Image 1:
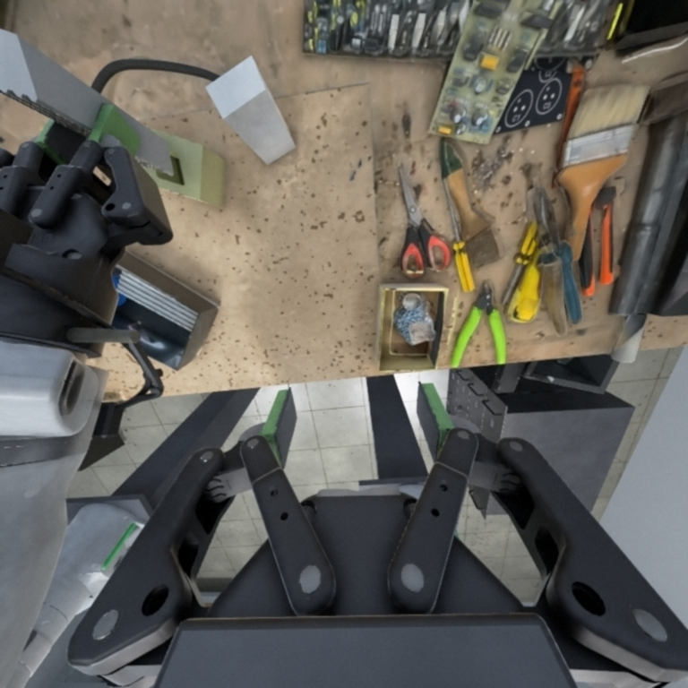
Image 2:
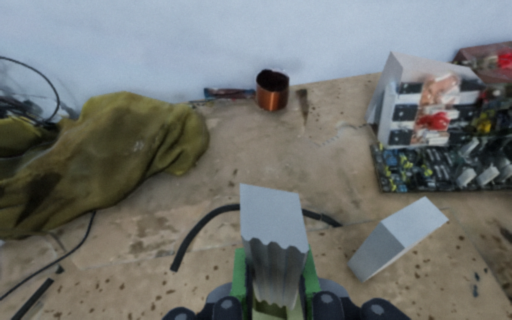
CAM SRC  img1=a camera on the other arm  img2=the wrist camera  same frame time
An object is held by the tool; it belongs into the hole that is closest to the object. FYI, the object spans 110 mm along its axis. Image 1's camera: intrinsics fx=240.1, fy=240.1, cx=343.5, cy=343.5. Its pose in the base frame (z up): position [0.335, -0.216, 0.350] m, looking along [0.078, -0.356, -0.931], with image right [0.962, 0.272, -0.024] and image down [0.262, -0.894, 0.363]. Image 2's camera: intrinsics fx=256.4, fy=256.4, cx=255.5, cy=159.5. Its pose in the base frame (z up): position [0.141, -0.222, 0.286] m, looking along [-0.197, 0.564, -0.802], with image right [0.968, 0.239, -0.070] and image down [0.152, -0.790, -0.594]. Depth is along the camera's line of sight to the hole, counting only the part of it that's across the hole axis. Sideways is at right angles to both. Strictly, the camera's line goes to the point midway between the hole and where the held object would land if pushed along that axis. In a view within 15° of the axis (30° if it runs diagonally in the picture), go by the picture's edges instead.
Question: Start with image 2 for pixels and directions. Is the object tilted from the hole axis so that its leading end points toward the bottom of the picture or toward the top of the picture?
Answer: Down

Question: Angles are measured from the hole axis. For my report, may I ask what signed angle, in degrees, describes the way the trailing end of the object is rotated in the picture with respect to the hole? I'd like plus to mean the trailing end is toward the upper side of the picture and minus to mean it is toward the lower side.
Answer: +4°

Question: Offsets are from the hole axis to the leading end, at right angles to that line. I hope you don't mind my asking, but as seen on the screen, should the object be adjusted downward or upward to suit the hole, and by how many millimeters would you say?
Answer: Downward, 3 mm

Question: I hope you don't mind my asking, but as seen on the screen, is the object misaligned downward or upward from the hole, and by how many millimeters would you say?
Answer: Upward, 3 mm
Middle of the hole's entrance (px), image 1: (167, 165)
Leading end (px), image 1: (155, 154)
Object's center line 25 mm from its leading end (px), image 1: (133, 141)
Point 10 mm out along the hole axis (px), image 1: (160, 162)
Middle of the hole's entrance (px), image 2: (268, 294)
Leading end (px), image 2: (272, 285)
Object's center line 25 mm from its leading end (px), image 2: (272, 274)
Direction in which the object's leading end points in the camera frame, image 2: [0.06, 0.65, 0.76]
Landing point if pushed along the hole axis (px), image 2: (273, 289)
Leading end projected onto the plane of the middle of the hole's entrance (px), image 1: (169, 161)

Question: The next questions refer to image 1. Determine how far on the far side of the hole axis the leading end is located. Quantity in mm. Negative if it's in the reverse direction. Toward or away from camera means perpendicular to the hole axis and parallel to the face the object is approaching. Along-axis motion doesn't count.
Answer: -2

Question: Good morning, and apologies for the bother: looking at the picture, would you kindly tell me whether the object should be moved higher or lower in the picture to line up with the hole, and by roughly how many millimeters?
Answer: Lower, by 4 mm

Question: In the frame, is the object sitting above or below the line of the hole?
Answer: Above
